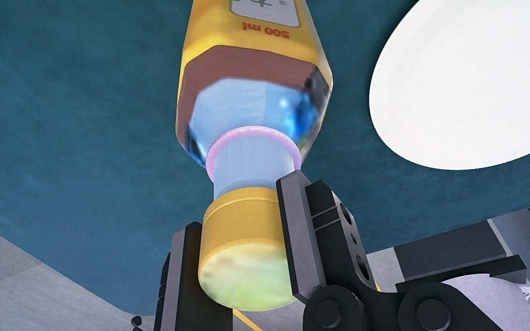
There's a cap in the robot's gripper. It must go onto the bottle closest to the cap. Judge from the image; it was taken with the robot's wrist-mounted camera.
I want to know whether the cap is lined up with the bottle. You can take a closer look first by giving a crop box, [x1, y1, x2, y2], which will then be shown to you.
[170, 121, 380, 331]
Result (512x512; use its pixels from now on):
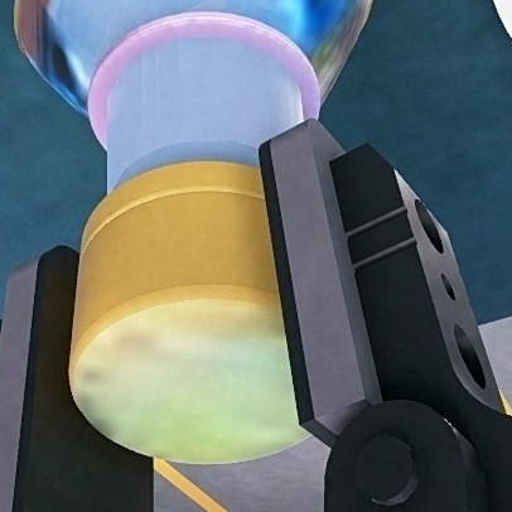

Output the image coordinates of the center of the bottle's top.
[209, 212]

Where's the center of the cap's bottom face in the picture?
[206, 252]

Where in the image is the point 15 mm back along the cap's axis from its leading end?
[207, 348]

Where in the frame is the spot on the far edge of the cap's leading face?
[208, 332]

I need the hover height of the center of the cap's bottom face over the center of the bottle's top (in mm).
5.0

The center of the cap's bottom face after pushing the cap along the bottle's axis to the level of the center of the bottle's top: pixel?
[206, 222]

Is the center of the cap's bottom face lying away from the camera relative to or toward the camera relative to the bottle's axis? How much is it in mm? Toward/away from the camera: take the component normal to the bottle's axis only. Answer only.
2.1 mm away

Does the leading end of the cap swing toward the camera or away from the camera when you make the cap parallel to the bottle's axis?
Toward

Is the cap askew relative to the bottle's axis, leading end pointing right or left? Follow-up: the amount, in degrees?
1° right
